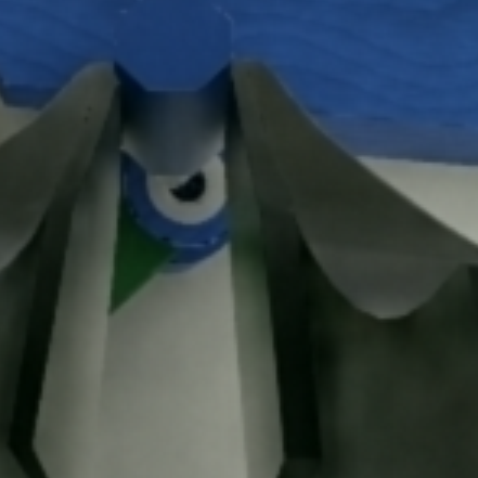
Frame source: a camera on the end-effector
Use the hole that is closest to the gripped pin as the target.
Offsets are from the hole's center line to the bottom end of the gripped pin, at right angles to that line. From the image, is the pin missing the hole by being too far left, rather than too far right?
Yes
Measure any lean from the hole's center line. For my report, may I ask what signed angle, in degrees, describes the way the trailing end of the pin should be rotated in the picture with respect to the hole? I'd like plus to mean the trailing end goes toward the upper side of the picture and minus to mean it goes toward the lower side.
-10°
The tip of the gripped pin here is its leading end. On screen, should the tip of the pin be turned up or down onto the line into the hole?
up
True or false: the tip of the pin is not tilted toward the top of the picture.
True
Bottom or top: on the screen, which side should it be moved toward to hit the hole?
top
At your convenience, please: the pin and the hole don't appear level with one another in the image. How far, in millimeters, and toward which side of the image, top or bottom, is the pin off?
Toward the bottom, 2 mm
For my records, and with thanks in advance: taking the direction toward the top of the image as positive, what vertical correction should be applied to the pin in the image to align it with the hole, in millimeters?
+2 mm
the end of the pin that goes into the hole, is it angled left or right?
right
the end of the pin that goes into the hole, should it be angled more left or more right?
left
